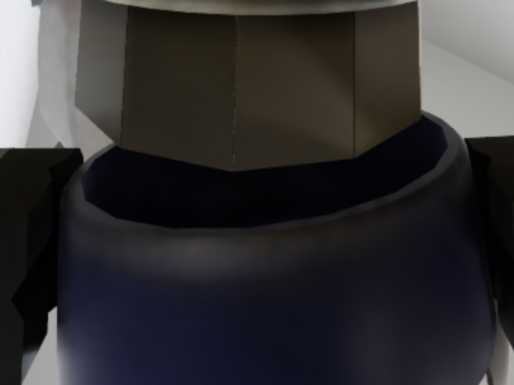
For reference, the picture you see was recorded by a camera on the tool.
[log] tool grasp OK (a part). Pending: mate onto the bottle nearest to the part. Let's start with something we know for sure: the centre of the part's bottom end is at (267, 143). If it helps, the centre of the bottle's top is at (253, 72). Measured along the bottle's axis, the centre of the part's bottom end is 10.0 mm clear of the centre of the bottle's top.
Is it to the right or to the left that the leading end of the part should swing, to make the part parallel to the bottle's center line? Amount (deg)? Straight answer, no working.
6.2° right

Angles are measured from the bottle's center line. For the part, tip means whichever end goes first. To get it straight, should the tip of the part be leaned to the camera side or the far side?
Lean it 11.3° to the camera side.
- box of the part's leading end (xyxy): [61, 96, 466, 240]
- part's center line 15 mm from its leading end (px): (276, 268)
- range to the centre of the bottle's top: 8.7 cm
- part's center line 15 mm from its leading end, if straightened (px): (265, 255)
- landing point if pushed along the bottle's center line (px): (268, 72)
